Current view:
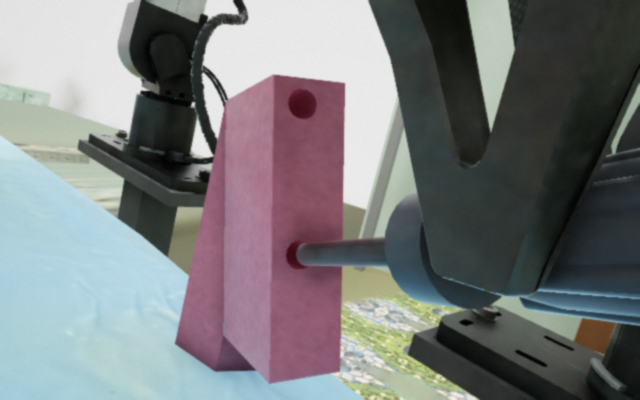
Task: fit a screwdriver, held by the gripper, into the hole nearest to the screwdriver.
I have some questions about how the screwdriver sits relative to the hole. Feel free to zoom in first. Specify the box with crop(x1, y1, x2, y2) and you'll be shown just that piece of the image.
crop(260, 210, 360, 310)
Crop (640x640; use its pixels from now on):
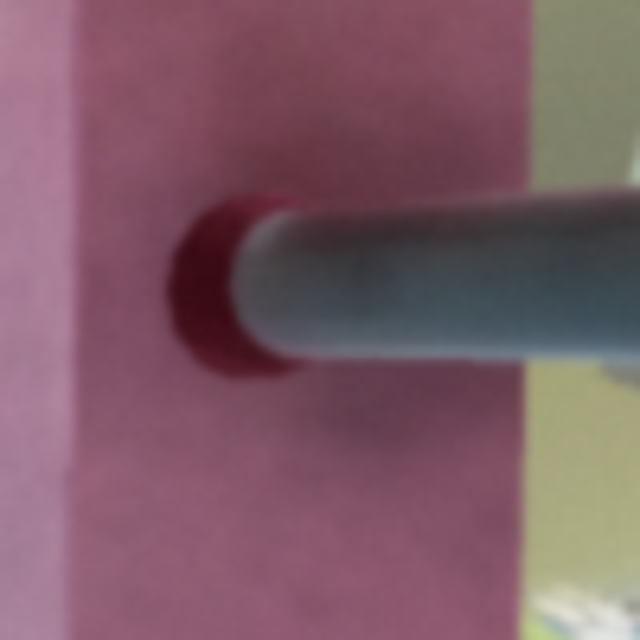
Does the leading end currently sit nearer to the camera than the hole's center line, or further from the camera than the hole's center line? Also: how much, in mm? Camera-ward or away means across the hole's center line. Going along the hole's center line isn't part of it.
0.1 mm further
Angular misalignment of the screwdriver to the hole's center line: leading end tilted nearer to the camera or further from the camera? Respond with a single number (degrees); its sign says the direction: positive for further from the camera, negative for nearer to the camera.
3
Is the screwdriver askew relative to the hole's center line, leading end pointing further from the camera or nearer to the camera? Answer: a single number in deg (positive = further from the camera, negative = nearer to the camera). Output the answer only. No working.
3
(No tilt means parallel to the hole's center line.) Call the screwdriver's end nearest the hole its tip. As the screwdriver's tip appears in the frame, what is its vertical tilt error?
Tip tilted down
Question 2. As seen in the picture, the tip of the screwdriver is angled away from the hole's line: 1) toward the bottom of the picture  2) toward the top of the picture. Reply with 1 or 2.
1
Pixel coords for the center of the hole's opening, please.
(258, 286)
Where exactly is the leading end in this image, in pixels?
(282, 283)
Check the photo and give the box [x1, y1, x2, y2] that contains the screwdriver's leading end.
[216, 211, 348, 355]
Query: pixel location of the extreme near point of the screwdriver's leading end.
(218, 262)
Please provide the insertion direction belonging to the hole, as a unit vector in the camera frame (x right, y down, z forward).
[-0.44, -0.03, 0.90]
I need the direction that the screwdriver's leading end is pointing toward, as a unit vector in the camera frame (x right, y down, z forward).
[-0.43, 0.11, 0.89]
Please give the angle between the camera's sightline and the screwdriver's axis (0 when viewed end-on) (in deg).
24
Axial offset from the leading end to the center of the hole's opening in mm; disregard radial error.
2.1 mm
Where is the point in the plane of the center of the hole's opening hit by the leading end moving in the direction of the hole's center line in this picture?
(263, 277)
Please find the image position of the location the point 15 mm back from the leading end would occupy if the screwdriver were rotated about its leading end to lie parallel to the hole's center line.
(437, 332)
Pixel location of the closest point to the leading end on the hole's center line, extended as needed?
(277, 292)
